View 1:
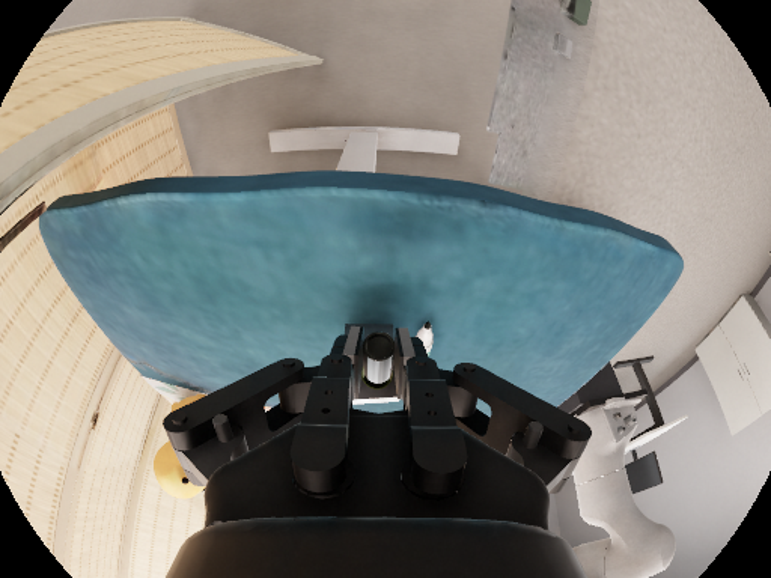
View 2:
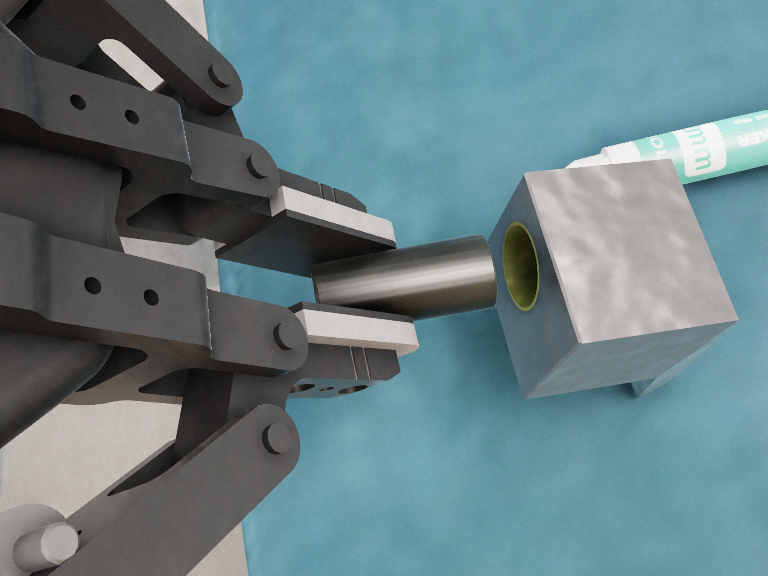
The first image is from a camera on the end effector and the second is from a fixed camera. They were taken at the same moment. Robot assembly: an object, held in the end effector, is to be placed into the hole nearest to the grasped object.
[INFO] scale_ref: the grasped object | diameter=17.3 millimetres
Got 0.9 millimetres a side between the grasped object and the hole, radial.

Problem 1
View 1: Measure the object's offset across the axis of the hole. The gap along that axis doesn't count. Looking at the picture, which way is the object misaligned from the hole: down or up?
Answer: Up

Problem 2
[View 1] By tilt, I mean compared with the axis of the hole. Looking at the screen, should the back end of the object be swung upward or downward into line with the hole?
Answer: downward

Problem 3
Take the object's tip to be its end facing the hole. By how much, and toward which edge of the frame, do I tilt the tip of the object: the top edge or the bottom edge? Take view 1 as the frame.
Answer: 7.2° toward the top edge

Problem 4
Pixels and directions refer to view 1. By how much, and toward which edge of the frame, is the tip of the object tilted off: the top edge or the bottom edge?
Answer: 7.2° toward the bottom edge
